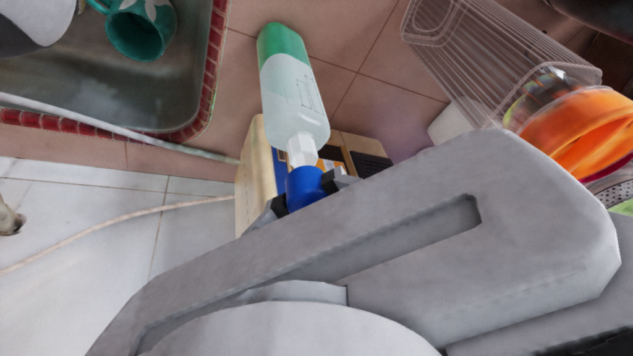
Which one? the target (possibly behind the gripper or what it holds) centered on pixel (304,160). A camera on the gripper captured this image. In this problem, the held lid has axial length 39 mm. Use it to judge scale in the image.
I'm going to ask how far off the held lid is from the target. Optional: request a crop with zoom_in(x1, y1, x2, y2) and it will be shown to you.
zoom_in(250, 100, 380, 230)
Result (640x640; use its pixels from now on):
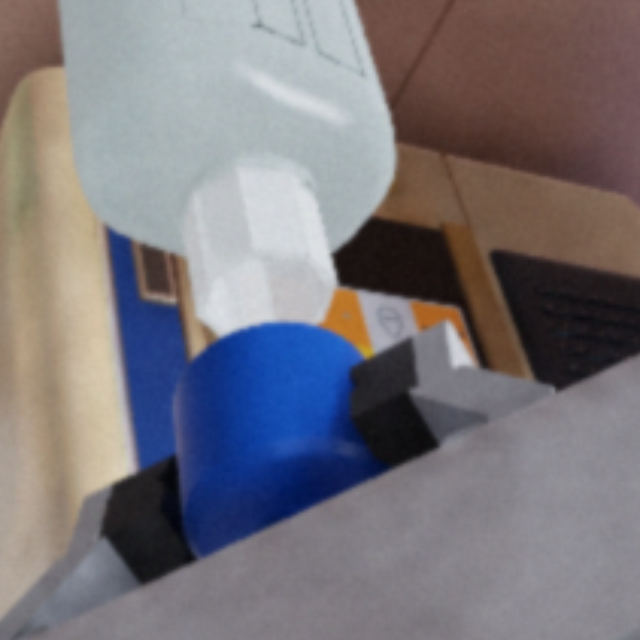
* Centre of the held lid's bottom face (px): (274, 398)
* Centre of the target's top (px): (266, 299)
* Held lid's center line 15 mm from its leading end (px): (287, 473)
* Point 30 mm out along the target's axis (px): (296, 446)
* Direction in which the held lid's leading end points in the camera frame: [-0.14, -0.66, 0.74]
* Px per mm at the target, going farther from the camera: 4.1
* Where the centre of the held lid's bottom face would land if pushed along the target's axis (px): (244, 247)
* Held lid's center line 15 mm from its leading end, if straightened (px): (291, 484)

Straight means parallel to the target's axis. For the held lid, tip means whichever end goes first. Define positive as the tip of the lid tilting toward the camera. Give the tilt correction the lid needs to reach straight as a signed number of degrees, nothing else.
10

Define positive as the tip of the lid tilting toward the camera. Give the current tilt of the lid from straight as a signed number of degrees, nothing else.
-10

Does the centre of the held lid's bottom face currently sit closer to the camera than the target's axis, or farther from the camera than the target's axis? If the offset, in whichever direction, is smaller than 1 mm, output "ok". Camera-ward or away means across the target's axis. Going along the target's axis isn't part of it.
Closer

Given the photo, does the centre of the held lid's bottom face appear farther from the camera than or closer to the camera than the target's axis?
Closer
